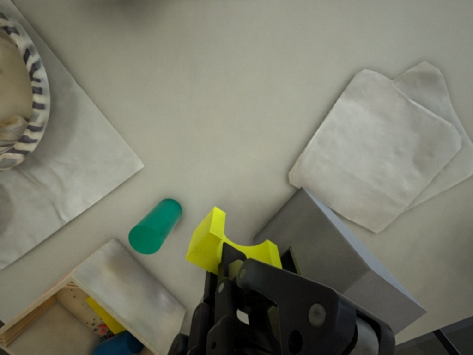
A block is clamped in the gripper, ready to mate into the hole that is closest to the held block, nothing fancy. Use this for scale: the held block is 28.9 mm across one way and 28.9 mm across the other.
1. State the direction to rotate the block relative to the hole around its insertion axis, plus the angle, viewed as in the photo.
counterclockwise, 5°
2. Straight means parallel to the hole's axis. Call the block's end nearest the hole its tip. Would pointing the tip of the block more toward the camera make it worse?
No
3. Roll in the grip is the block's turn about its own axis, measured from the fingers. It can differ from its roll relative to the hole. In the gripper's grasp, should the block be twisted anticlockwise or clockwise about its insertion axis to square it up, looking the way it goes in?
Anticlockwise
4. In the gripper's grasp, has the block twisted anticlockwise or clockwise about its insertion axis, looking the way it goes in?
Clockwise
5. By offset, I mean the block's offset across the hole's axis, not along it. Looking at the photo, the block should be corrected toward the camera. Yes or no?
Yes
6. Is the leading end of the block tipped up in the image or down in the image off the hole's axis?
Up
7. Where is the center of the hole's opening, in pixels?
(279, 277)
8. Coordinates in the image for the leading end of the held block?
(267, 270)
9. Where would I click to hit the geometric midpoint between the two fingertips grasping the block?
(226, 256)
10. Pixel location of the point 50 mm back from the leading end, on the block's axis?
(213, 238)
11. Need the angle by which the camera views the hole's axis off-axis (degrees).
59°
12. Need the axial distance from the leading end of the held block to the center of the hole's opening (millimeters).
6.7 mm
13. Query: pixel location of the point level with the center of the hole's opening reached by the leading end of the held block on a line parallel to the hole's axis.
(274, 274)
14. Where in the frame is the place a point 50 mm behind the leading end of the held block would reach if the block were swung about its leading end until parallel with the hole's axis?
(214, 233)
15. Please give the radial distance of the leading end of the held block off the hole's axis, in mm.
8.0 mm
